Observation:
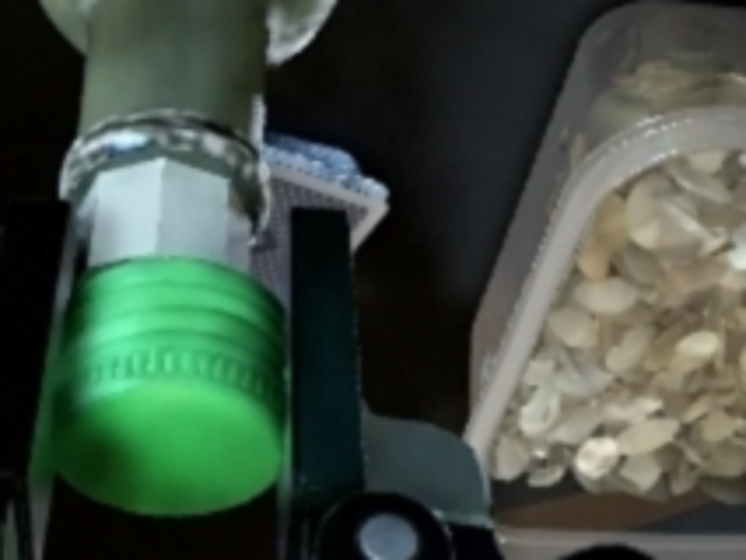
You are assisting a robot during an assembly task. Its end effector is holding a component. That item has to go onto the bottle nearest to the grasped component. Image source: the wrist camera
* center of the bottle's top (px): x=154, y=312
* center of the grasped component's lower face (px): x=176, y=322
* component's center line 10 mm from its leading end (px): x=172, y=399
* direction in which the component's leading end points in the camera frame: [-0.01, -0.69, 0.72]
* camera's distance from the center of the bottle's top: 15.3 cm
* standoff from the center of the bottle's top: 1 mm
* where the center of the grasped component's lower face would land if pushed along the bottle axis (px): x=176, y=314
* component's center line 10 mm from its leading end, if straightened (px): x=170, y=399
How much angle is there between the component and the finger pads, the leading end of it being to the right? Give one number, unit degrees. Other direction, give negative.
-0.3
